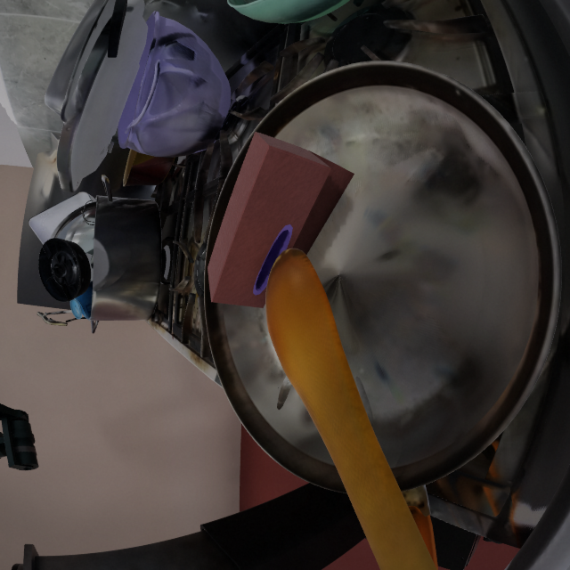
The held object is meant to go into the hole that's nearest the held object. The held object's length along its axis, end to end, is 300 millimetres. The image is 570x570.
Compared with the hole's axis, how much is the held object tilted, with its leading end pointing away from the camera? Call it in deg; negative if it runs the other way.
8.0
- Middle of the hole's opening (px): (271, 262)
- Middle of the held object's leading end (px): (273, 268)
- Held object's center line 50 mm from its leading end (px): (300, 329)
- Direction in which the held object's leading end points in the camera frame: [-0.25, -0.54, 0.81]
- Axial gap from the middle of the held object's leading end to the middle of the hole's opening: 3.2 mm
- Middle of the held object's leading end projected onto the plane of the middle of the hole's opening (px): (272, 264)
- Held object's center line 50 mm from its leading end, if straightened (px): (302, 340)
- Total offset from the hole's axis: 1.8 mm
